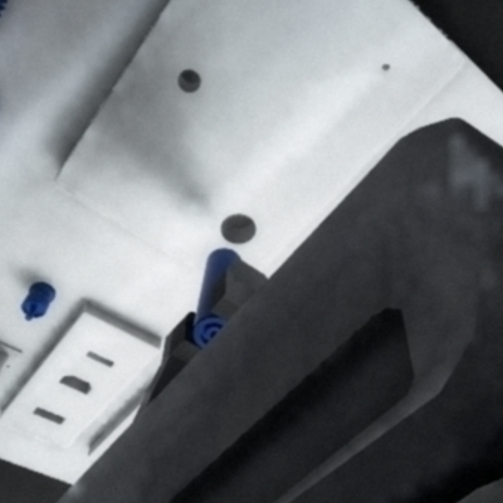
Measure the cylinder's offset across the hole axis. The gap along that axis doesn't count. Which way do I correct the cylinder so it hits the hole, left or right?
right
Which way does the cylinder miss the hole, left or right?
left
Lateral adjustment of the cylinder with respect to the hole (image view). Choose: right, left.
Right
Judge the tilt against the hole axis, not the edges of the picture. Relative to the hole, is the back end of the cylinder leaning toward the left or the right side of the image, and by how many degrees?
Toward the left side, 3 degrees
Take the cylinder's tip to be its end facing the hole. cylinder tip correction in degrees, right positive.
-3
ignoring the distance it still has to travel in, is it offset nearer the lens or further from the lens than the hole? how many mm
further from the lens, 5.9 mm
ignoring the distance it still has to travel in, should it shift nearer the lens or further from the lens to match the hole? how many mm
nearer the lens, 5.9 mm
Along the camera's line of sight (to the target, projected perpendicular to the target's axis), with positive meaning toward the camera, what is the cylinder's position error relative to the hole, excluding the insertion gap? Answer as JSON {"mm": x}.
{"mm": -5.9}
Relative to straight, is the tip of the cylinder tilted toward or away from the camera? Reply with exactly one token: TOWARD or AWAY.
AWAY
